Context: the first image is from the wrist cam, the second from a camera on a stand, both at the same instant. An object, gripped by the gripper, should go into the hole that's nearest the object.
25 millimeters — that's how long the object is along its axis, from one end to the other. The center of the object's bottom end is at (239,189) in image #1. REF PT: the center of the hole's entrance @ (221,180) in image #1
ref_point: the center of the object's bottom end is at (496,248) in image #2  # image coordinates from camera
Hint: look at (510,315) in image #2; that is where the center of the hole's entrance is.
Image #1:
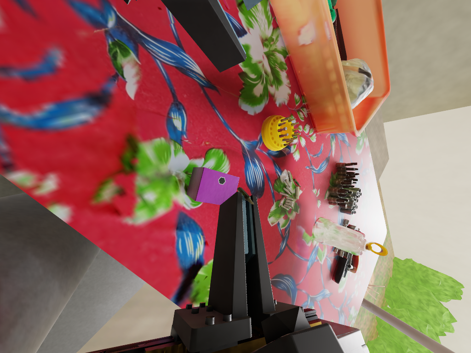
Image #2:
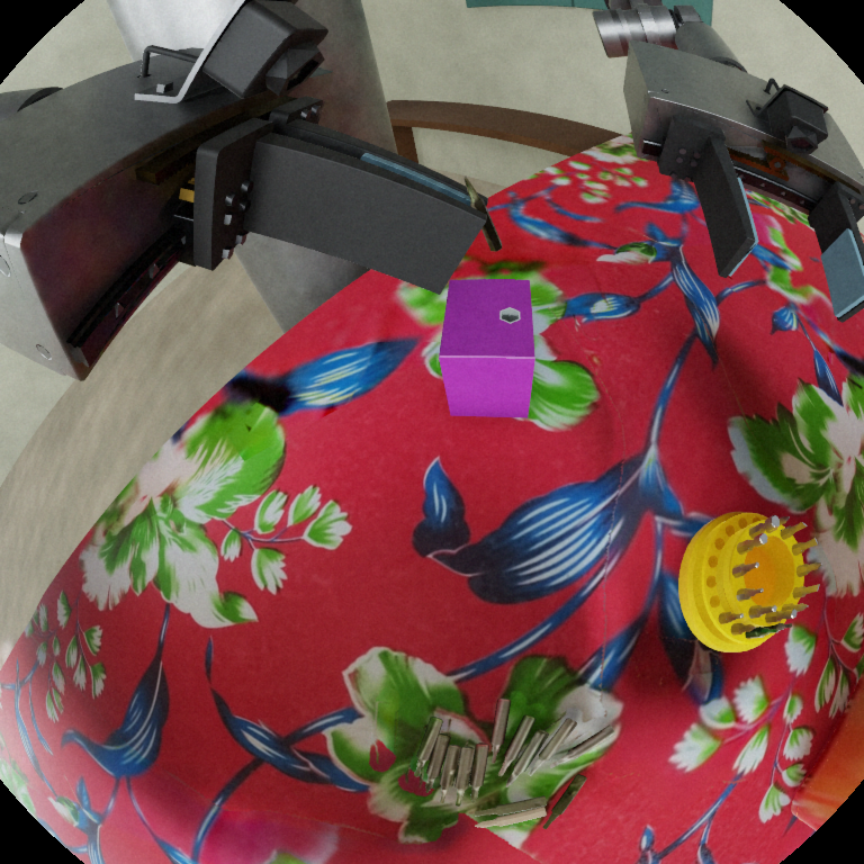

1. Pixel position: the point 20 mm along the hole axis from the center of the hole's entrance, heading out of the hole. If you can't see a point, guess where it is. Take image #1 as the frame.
(231,182)
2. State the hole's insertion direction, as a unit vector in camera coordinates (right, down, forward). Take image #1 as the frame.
[-0.51, -0.05, 0.86]
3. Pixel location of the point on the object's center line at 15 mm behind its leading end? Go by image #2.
(478,206)
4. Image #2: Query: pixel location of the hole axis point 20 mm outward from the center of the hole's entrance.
(510,272)
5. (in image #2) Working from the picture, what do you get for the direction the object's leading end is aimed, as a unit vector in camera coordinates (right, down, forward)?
[0.43, 0.54, 0.72]
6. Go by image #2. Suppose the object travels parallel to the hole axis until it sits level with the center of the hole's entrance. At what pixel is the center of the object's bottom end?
(499,319)
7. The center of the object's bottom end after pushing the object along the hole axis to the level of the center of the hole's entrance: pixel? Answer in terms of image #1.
(223,185)
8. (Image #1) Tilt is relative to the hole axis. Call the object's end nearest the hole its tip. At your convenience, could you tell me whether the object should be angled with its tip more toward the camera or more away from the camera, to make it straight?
Toward
